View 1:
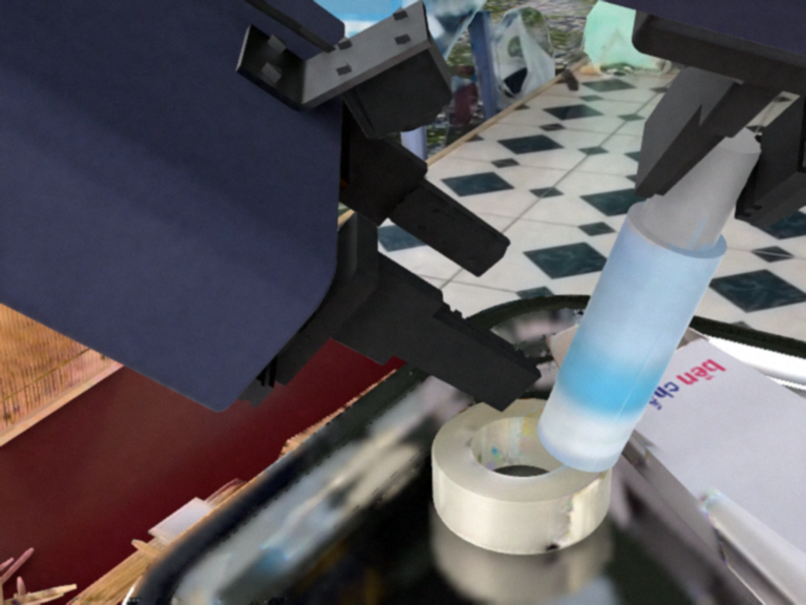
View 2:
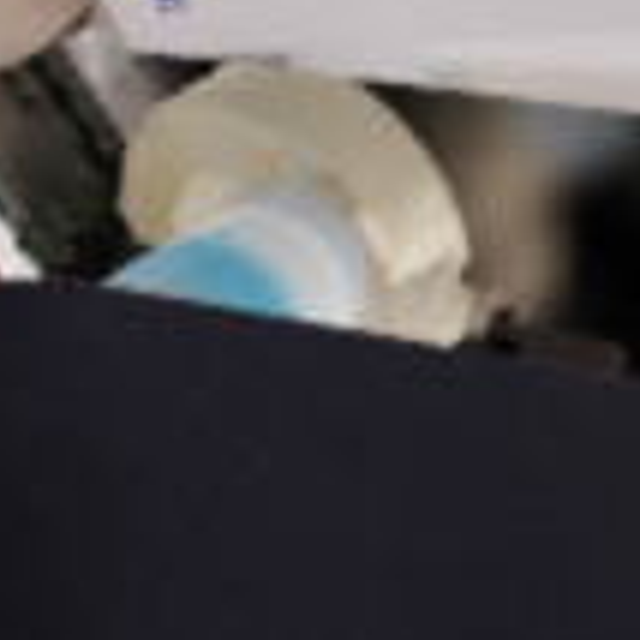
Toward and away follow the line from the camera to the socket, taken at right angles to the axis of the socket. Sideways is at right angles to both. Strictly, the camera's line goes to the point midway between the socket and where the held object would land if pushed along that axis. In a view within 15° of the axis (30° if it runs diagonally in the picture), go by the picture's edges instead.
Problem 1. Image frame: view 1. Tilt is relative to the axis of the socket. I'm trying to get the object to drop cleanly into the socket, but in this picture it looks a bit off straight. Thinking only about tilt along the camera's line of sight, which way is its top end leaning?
Toward the camera
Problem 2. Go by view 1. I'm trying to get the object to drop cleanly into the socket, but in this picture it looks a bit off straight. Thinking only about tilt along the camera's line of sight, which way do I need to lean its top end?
Away from the camera
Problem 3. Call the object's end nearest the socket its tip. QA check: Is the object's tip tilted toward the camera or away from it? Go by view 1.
The tip is tilted 7° away from the camera.
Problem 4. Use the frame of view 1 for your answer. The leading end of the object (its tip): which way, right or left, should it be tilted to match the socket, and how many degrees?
Right, 17°
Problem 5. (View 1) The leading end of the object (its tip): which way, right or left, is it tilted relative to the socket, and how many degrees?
Left, 17°
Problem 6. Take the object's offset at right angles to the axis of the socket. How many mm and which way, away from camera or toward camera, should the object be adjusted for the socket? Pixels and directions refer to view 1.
10.0 mm away from the camera.
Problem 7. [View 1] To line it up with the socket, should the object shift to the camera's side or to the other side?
the other side
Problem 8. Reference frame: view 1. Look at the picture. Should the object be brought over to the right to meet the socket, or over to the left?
left
